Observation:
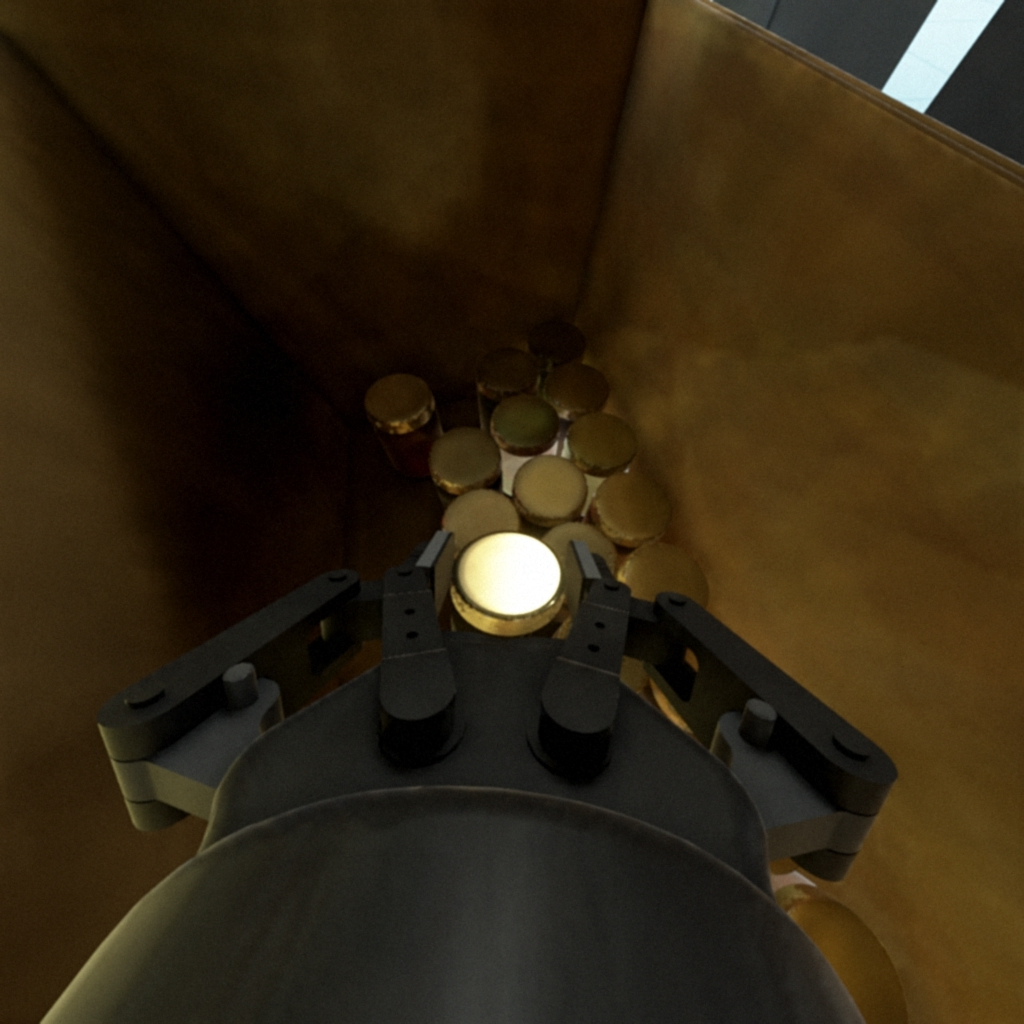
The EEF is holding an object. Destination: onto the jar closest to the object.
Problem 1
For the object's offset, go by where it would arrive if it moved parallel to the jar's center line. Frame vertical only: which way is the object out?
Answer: Toward the top
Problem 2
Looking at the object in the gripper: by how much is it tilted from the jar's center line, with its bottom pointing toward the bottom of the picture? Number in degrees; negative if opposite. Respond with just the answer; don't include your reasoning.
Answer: +21.2
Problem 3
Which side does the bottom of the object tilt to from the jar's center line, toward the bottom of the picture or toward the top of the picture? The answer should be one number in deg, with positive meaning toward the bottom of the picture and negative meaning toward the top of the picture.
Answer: +21.2
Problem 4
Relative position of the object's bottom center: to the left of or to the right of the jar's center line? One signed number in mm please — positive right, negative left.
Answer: +10
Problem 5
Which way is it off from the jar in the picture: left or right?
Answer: Right
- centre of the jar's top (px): [491, 609]
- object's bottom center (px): [507, 584]
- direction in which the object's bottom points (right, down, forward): [-0.05, 0.73, 0.68]
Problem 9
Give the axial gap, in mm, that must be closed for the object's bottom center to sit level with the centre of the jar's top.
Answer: Can't tell exactly when looking along the axis: probably 31 to 53 mm. A side view would settle it.
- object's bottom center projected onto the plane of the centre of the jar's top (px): [508, 604]
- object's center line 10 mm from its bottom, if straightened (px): [507, 578]
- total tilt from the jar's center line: 21.4°
